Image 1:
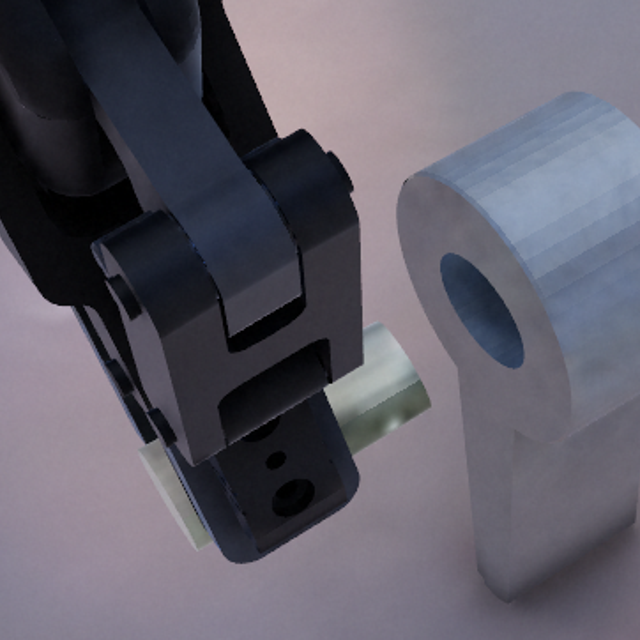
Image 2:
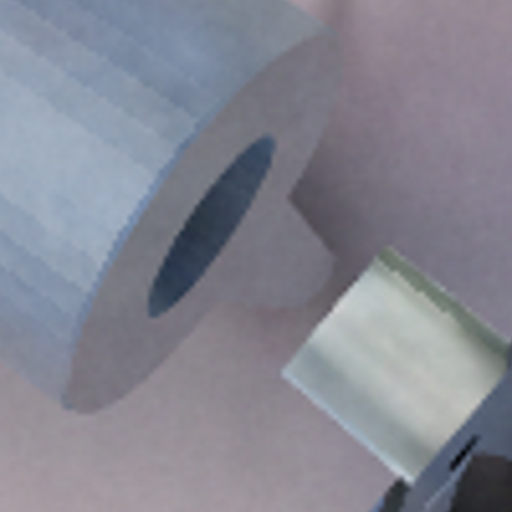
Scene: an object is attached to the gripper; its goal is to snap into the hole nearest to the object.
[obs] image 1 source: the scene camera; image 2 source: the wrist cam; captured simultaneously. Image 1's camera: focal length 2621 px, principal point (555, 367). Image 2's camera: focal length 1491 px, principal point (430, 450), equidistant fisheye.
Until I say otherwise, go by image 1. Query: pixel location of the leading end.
(403, 364)

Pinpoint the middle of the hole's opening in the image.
(481, 311)

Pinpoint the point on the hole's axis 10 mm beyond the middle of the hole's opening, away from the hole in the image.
(425, 342)

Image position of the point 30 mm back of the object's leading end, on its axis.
(222, 467)

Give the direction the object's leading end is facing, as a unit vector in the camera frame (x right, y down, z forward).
[0.85, -0.49, 0.21]

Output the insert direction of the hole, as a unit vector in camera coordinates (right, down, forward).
[0.80, -0.47, 0.37]

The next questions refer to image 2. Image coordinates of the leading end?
(334, 308)

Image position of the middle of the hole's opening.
(211, 227)

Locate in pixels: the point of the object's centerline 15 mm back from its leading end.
(453, 408)

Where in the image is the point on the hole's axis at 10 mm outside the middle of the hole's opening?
(295, 284)

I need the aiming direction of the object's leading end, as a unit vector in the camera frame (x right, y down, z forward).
[-0.76, -0.64, -0.10]

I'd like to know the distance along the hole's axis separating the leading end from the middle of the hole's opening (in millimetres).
14.2 mm

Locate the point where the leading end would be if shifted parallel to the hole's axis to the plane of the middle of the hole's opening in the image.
(216, 227)

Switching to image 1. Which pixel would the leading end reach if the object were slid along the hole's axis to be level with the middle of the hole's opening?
(482, 319)

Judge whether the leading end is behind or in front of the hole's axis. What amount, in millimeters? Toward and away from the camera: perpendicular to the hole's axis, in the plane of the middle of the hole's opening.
behind, 1.4 mm

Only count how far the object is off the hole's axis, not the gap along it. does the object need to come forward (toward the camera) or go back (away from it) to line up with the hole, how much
forward, 1.4 mm

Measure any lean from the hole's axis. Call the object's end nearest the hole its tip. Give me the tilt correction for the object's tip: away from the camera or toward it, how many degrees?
Away from the camera, 10°

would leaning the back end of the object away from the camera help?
no

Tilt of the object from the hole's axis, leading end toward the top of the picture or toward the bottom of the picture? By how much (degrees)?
0 degrees

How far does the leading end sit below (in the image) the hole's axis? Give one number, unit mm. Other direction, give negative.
1.2

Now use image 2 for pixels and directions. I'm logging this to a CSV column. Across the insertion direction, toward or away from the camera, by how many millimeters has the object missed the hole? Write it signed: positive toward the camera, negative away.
-1.8
